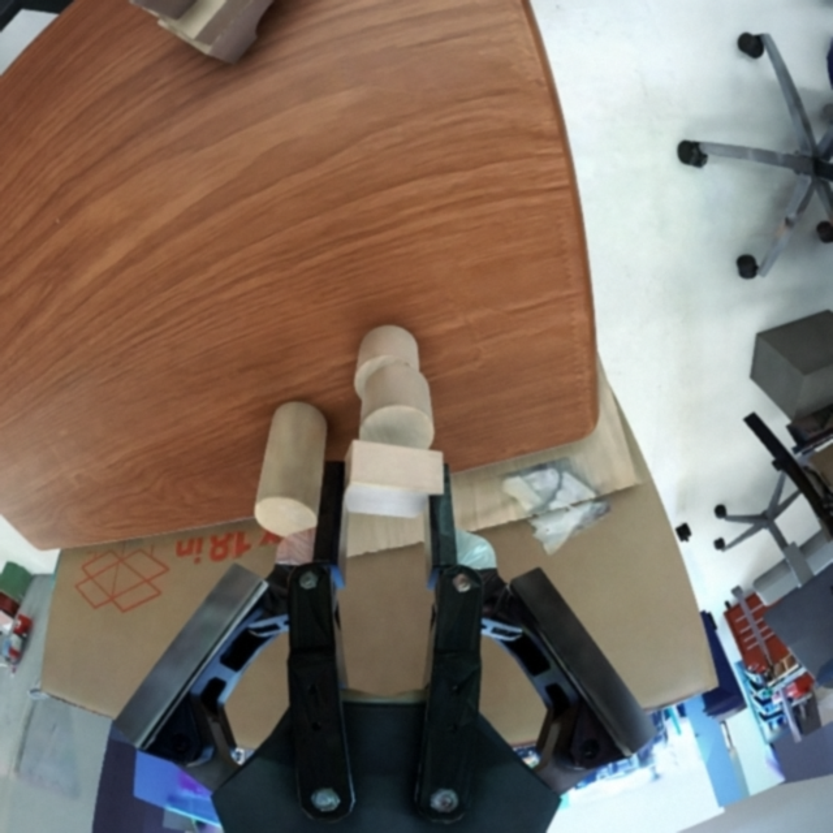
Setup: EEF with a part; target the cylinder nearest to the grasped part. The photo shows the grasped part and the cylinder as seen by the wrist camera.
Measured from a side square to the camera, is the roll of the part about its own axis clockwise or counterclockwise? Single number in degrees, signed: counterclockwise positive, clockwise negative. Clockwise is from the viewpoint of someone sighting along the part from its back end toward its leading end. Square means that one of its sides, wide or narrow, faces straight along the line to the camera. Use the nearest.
-14
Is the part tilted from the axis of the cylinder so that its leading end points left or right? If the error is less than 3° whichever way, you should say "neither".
neither
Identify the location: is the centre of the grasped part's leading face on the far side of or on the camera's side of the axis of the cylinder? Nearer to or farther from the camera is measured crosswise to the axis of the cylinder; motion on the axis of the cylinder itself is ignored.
Camera's side
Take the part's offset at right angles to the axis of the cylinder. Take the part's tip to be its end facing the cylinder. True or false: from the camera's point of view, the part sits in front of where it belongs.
True
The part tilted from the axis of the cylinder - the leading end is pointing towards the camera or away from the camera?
Towards
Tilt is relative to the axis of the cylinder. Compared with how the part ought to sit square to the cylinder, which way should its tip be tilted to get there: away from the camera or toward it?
Away from the camera
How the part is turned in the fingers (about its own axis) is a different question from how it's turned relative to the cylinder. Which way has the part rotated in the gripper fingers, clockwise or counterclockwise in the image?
Clockwise
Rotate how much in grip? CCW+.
+15°
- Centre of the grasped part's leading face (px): (387, 462)
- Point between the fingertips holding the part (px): (386, 477)
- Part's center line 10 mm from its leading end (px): (386, 489)
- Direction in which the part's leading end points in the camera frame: [-0.01, -0.87, 0.50]
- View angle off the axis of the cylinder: 40°
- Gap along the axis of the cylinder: 18.3 mm
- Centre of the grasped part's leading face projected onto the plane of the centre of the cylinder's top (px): (388, 428)
